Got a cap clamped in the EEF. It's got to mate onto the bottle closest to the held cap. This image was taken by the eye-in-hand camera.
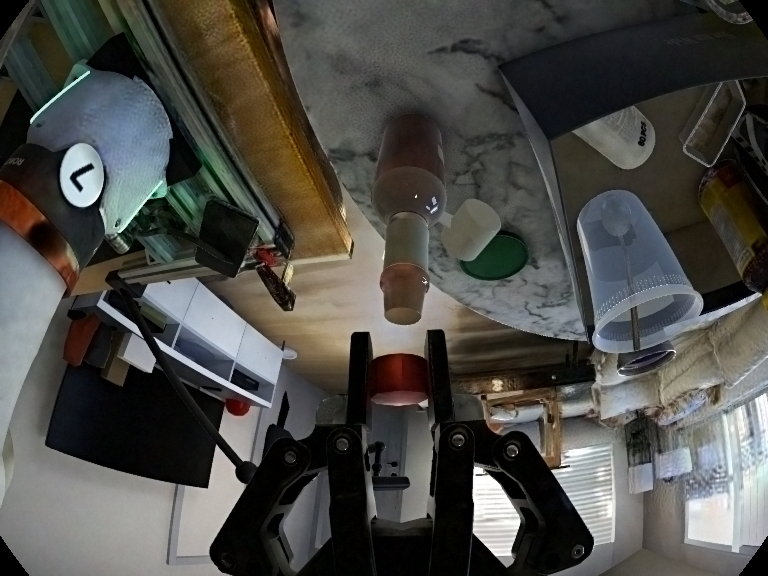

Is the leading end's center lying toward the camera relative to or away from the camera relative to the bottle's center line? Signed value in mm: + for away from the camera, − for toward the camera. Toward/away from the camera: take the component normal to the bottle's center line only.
-10.9

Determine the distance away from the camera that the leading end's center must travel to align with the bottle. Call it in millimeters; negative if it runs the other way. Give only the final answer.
10.9

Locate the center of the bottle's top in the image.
(402, 316)

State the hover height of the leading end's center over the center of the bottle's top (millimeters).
28.8

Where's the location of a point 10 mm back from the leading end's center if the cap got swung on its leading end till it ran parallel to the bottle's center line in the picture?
(396, 387)

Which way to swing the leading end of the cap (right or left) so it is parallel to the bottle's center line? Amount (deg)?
5° right

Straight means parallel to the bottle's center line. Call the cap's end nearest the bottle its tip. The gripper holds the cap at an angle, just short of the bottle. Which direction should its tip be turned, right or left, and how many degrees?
Right, 5 degrees

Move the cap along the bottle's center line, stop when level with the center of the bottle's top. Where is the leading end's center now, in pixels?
(402, 305)
